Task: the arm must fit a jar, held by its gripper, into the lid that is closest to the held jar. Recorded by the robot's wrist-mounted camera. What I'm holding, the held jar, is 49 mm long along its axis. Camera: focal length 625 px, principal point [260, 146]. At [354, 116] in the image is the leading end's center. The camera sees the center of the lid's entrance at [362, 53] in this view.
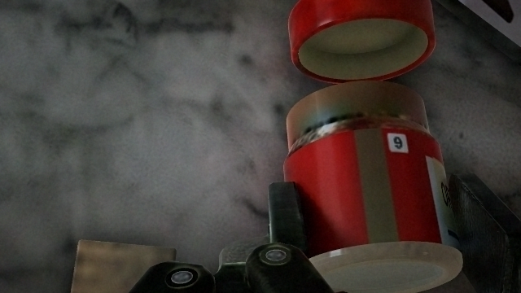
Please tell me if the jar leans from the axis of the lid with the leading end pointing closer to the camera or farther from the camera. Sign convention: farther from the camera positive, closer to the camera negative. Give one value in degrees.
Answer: +6
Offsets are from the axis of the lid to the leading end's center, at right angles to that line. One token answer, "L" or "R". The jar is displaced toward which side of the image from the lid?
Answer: L
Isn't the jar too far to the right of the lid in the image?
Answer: No
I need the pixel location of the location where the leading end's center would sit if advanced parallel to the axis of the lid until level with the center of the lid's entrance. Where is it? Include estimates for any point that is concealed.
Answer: [348, 54]
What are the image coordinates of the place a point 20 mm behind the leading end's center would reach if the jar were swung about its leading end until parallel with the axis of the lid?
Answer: [360, 181]
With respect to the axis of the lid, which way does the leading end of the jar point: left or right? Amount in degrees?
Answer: 2 degrees left
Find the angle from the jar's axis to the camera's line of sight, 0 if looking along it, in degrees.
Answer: 62
